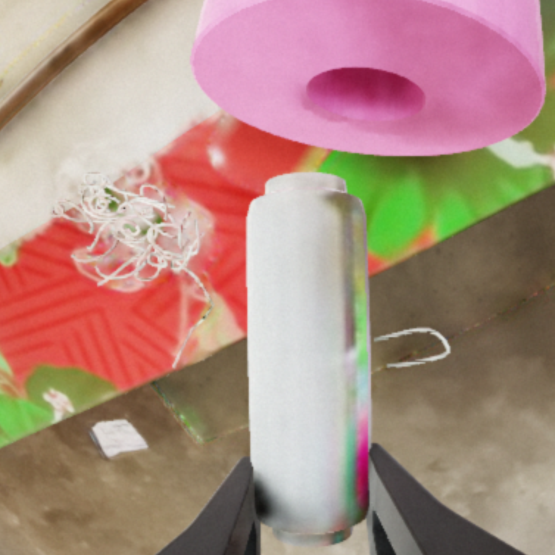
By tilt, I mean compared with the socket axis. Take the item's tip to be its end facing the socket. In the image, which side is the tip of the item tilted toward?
Left

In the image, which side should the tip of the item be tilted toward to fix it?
Right

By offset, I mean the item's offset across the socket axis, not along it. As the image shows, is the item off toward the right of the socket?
No

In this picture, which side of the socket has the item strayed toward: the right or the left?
It has strayed toward the left.

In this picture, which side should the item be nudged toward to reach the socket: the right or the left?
It should be nudged toward the right.
